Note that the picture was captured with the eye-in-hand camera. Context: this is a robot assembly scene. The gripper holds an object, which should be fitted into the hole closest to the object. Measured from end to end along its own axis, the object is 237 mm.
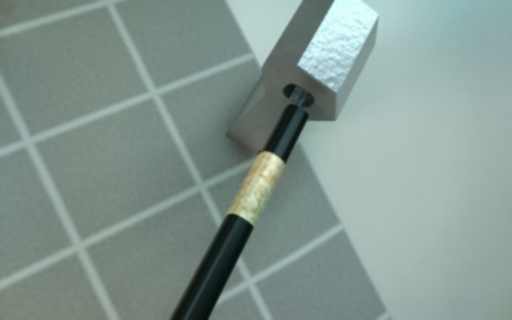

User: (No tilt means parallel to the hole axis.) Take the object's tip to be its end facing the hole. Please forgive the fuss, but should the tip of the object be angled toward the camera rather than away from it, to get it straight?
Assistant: Yes
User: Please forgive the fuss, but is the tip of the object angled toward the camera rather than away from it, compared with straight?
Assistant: No
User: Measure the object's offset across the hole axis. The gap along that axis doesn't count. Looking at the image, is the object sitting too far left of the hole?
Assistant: No
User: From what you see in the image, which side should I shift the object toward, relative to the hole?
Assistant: The left
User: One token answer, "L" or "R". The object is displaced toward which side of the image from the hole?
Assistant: R
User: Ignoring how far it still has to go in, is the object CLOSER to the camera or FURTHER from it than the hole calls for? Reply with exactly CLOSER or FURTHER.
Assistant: CLOSER
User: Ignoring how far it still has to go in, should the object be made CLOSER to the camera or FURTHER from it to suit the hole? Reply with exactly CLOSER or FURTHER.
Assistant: FURTHER
